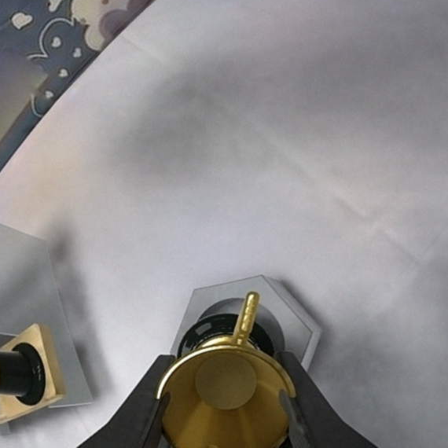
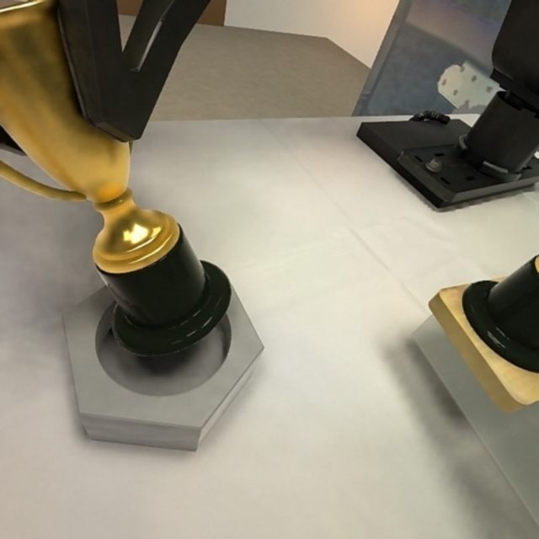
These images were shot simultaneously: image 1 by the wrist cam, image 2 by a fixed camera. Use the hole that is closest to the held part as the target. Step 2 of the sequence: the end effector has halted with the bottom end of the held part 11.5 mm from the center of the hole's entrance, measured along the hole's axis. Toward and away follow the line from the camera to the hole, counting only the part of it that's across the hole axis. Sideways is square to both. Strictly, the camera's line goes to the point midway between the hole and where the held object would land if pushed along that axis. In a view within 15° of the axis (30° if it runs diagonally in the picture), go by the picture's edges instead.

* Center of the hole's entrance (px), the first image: [235, 346]
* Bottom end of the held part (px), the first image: [226, 359]
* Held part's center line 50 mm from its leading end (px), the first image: [225, 376]
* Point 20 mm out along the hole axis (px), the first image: [218, 348]
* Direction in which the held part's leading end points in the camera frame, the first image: [0.04, 0.49, 0.87]
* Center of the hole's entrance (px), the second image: [167, 331]
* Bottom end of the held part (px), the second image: [173, 303]
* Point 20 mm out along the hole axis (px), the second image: [167, 303]
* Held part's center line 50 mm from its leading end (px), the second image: [110, 195]
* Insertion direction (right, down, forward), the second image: [-0.23, 0.64, 0.73]
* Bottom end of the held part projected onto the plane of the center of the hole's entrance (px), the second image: [172, 319]
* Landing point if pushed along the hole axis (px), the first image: [235, 357]
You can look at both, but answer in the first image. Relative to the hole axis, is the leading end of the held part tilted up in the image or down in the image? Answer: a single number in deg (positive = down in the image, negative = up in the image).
-6
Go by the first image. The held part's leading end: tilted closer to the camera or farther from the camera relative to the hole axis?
Farther
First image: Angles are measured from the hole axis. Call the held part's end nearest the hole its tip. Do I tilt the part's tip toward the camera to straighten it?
Yes.
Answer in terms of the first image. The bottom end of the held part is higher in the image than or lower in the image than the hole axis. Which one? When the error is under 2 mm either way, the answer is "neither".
Lower
